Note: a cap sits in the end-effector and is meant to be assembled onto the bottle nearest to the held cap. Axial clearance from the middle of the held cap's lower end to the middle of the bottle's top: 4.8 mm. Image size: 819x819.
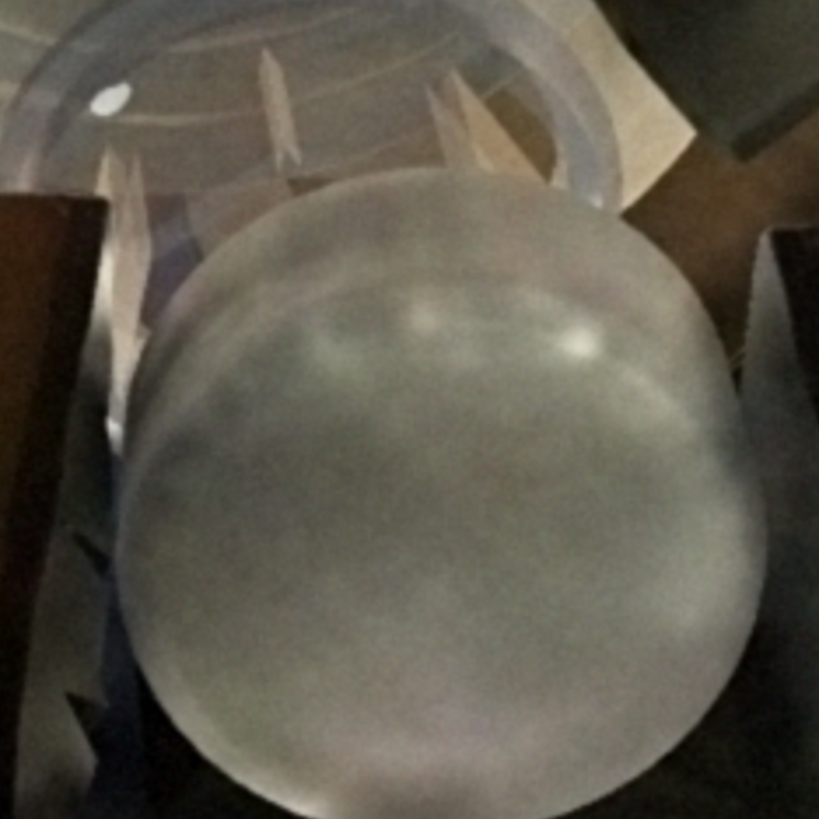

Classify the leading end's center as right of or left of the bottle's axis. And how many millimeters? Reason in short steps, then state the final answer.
Leading end at (431, 442), bottle at (332, 346)
Gap along the axis ≈ 4.8 mm
Pushed straight on, it lands at (414, 373)
Its miss has a component of 74.5 px right
Scale that way ≈ 23.03 px/mm
Offset = 74.5 / 23.03 = 3.2 mm
Answer: 3.2 mm right
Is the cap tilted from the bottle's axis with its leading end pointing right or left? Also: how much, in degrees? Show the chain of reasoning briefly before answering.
Leading end at (431, 442)
10 mm back along its center line: (439, 581)
If it were straight, that would be at (468, 599)
The difference has a component of 24.3 px left
At about 24.97 px/mm, that's 24.3 / 24.97 = 1.0 mm
Its rear end leans asin(1.0 / 10) = 6° that way, so its leading end points right
Answer: 6° right
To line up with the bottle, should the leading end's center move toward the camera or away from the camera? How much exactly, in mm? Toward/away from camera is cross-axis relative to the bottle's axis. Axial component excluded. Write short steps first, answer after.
Leading end at (431, 442), bottle at (332, 346)
Gap along the axis ≈ 4.8 mm
Pushed straight on, it lands at (414, 373)
Its miss has a component of 44.2 px away from the camera
Scale that way ≈ 18.0 px/mm
Offset = 44.2 / 18.0 = 2.5 mm
Answer: 2.5 mm toward
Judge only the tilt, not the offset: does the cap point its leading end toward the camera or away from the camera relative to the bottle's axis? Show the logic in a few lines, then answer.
If it were straight, the cap would be seen about 40° from end-on
It's seen about 34° from end-on
Its rear end leans 40 - 34 = 6° toward the camera, so its leading end points away from the camera
Answer: away
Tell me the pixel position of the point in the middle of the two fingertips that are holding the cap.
(432, 391)
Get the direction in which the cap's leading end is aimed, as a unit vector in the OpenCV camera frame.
[-0.05, -0.44, 0.90]
